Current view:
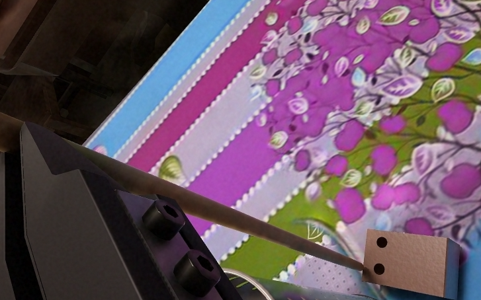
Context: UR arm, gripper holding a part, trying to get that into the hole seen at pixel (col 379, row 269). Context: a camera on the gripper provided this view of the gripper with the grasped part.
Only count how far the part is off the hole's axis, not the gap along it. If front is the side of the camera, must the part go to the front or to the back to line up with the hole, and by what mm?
To the front, 10 mm.
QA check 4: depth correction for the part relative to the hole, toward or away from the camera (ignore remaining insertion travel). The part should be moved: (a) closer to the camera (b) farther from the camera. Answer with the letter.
a
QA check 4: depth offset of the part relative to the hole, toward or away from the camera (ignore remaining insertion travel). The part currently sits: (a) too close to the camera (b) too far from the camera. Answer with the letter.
b
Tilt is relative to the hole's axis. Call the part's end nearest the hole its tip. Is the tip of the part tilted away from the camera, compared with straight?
Yes
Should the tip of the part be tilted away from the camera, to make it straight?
No
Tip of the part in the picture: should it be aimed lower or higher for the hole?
higher
